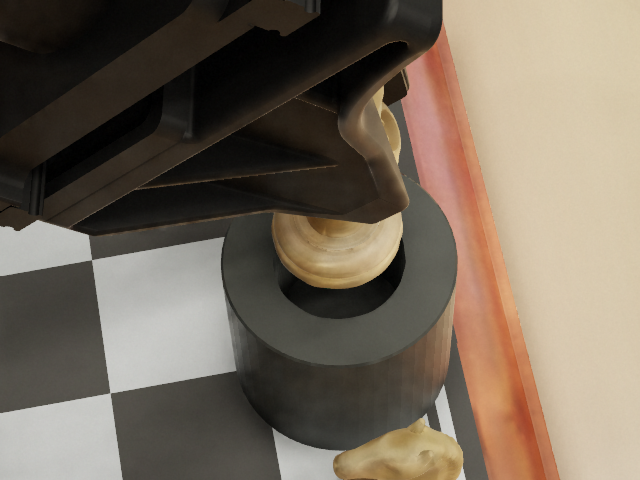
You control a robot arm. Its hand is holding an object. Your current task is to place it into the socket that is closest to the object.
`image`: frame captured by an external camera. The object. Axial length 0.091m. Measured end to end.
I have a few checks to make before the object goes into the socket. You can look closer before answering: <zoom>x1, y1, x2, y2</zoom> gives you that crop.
<zoom>230, 140, 490, 400</zoom>
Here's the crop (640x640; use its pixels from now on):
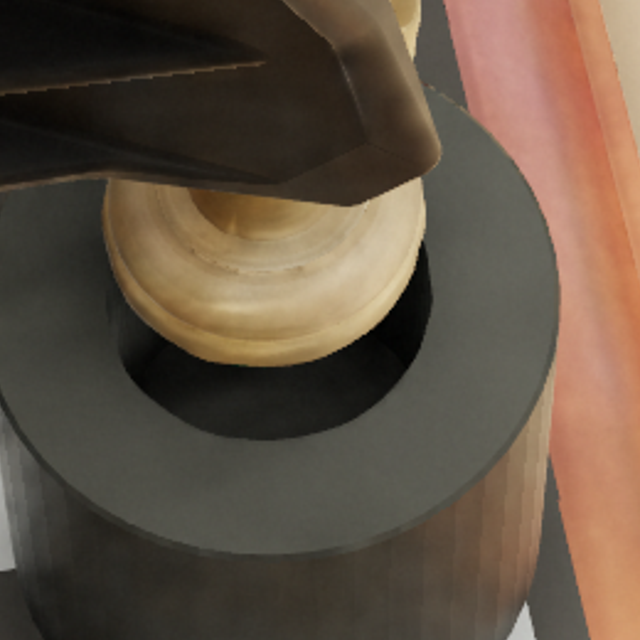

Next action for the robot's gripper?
Swing the object's upper end 4.9° farther from the camera, pivoting on its bottom. Move the object 1.6 mm closer to the camera. Then guide it straight in.

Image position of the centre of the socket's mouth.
(268, 292)

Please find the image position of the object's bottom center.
(263, 222)

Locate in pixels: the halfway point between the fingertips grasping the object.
(401, 19)

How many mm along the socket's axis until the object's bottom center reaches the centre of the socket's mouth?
11.4 mm

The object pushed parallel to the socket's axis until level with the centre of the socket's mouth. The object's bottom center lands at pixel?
(265, 278)
